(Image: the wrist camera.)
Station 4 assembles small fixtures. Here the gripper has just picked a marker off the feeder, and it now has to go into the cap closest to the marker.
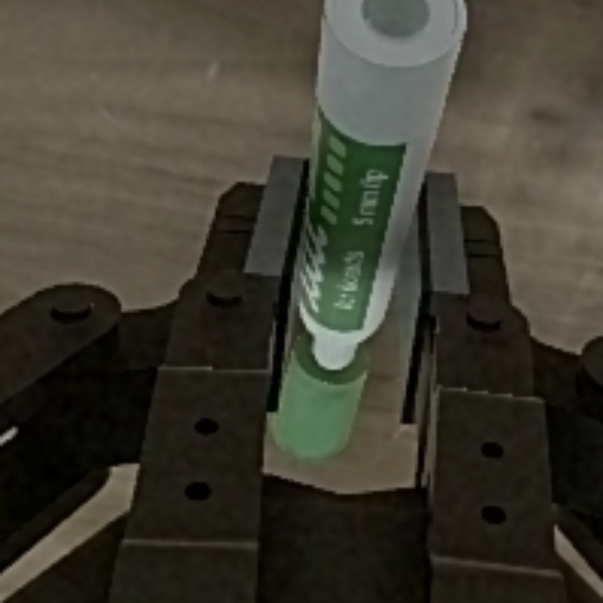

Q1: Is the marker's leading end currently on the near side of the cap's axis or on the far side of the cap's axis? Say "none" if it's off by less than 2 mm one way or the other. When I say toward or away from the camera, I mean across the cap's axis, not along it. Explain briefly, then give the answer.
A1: Leading end at [327, 365], cap at [332, 353]
Gap along the axis ≈ 2.3 mm
Pushed straight in, it lands at [324, 373]
Its miss has a component of 21.0 px to the near side
Scale that way ≈ 3.86 px/mm
Offset = 21.0 / 3.86 = 5.4 mm
Answer: Near side
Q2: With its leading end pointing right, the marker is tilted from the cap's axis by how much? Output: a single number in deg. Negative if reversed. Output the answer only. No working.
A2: 3
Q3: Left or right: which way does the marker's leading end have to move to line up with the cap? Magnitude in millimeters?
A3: Right, 0.3 mm
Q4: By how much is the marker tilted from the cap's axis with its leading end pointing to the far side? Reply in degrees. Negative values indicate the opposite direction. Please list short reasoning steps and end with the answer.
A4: If it were straight, the marker would be seen about 43° from end-on
It's seen about 21° from end-on
Its tail end leans 43 - 21 = 22° to the near side, so its leading end points to the far side
Answer: 22
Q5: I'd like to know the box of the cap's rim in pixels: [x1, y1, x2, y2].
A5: [309, 335, 355, 372]
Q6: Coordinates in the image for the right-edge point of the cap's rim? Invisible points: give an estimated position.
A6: [354, 360]
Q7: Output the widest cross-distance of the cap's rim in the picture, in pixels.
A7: 47 px
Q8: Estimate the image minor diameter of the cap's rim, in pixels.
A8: 36 px
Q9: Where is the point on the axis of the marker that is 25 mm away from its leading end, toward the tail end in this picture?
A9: [336, 313]
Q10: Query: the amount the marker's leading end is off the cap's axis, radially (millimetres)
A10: 5.5 mm
